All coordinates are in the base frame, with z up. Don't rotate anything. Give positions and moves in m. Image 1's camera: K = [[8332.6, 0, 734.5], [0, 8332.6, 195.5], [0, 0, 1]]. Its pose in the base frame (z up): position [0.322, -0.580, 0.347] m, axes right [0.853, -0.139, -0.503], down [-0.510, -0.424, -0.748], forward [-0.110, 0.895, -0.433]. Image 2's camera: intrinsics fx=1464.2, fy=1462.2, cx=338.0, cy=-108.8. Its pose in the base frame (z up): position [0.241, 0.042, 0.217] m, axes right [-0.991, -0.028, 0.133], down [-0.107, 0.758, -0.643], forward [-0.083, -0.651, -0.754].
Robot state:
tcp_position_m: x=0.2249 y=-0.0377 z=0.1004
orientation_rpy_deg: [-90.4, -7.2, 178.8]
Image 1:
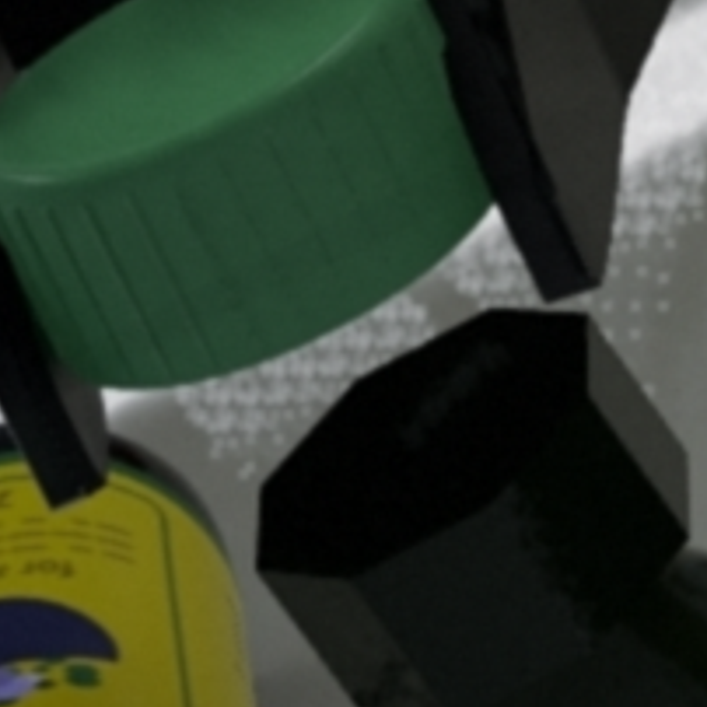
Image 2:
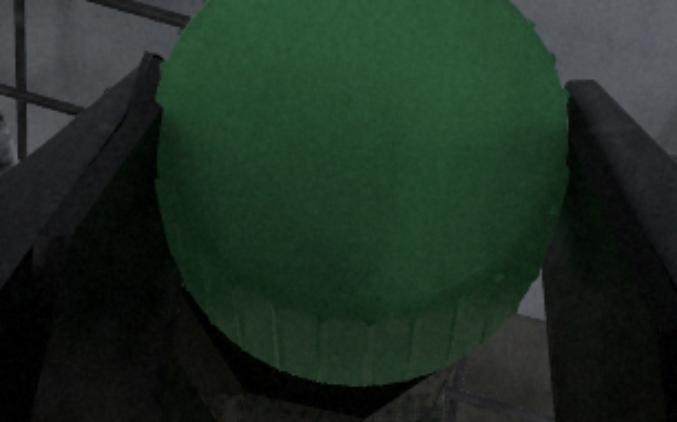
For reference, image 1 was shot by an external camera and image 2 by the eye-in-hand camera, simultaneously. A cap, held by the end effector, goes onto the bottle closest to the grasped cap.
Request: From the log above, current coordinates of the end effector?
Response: x=0.2249 y=-0.0377 z=0.1004
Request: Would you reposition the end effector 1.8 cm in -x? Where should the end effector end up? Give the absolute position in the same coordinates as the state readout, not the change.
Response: x=0.2069 y=-0.0377 z=0.1004
